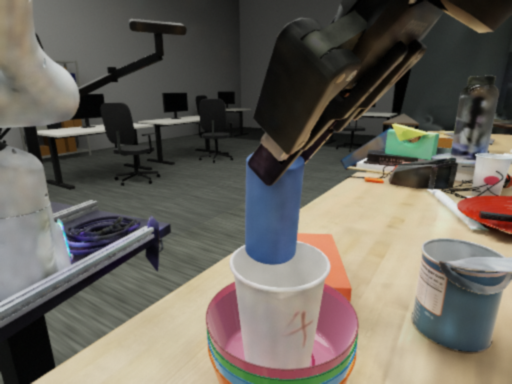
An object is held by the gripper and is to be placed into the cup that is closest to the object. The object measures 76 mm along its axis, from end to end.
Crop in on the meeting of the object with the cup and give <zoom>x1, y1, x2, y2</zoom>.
<zoom>170, 100, 370, 300</zoom>
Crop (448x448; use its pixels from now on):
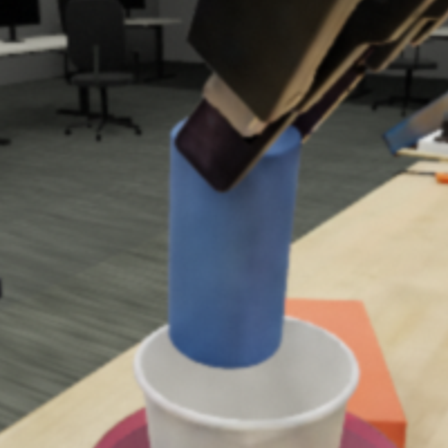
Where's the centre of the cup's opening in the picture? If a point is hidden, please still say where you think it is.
[245, 358]
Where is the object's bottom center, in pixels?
[225, 333]
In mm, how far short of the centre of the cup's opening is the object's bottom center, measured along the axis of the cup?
6.8 mm
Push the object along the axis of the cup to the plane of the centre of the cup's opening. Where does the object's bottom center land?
[224, 350]
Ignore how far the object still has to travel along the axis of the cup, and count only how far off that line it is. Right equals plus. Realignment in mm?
7.0 mm
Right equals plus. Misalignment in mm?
-7.0 mm
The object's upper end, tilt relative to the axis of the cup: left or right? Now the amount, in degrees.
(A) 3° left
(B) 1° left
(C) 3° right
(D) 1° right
C
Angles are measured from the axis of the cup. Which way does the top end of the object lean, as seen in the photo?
Right
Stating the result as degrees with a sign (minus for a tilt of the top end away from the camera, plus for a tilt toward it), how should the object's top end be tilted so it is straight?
-11°
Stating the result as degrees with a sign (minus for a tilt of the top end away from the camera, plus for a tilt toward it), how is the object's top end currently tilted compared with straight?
+11°
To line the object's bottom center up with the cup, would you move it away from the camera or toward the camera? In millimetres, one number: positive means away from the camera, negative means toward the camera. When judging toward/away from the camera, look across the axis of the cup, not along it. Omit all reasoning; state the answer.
-5.6
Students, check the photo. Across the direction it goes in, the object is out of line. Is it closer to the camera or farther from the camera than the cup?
Farther
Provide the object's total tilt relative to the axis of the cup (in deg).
11°
